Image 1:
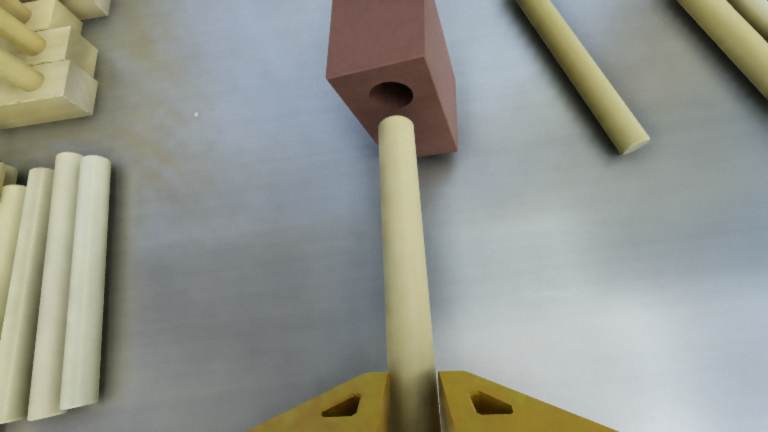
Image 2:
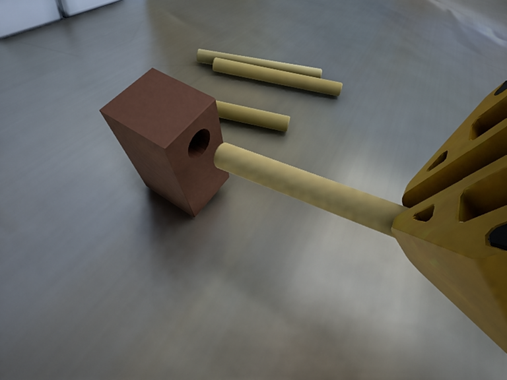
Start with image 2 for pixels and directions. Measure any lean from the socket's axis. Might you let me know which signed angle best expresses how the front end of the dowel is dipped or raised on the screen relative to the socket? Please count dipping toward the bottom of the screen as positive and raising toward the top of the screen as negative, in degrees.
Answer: +7.5°
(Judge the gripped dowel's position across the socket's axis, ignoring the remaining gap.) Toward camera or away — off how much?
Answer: 1.5 mm away from the camera.
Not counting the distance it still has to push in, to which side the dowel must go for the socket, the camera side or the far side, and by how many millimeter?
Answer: To the camera side, 1.5 mm.
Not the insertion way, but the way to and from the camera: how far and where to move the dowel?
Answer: 1.5 mm closer to the camera
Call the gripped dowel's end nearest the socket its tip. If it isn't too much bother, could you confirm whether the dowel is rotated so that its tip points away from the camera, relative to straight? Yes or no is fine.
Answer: Yes
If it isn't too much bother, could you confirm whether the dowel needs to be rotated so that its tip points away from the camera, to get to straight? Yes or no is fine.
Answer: No
